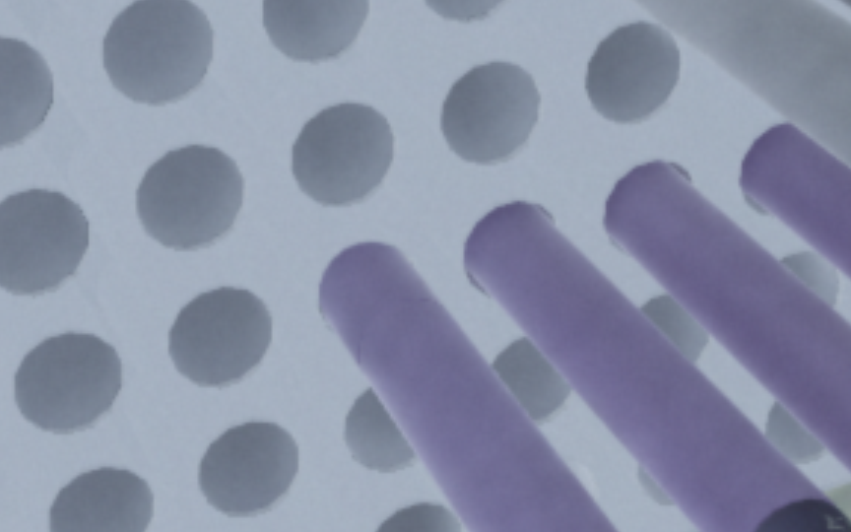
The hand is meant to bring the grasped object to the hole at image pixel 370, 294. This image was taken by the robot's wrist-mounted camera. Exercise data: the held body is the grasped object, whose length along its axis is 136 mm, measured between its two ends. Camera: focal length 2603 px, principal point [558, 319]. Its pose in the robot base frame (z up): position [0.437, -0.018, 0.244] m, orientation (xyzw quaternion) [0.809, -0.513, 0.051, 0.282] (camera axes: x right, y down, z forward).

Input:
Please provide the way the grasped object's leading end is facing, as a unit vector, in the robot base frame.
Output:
[0.01, -0.02, -1.00]
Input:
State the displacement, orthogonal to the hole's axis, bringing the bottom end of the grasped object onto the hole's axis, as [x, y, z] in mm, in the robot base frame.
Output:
[-3.1, -5.6, 0.0]
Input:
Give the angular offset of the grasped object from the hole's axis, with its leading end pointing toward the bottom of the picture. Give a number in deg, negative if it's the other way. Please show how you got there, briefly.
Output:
Leading end at [362, 282]
30 mm back along its center line: [476, 441]
If it were straight, that would be at [486, 439]
The difference has a component of 0.0 px toward the bottom of the picture
At about 11.75 px/mm, that's 0.0 / 11.75 = 0.0 mm
Its rear end leans asin(0.0 / 30) = 0° that way
=> 0
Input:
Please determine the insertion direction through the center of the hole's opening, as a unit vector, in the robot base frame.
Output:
[0.00, 0.00, -1.00]
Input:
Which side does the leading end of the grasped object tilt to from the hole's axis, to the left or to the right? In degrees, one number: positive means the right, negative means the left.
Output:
1
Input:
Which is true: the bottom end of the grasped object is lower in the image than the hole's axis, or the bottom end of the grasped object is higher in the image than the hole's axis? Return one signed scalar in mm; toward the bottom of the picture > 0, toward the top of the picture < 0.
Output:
-5.5
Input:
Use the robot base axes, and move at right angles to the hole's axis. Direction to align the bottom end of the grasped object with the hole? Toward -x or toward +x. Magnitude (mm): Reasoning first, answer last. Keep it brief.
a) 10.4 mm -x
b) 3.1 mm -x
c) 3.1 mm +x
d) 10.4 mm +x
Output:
Move to the right ≈ 3.3 mm, along [0.50, -0.86, 0.00]
Move toward the bottom of the picture ≈ 5.5 mm, along [-0.86, -0.50, 0.00]
x: 3.3 × 0.5 + 5.5 × -0.86 = -3.1 mm
=> b
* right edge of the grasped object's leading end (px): [411, 275]
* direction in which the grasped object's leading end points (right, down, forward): [-0.35, -0.41, 0.84]
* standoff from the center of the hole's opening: 8.7 mm
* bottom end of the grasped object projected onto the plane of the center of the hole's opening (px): [332, 243]
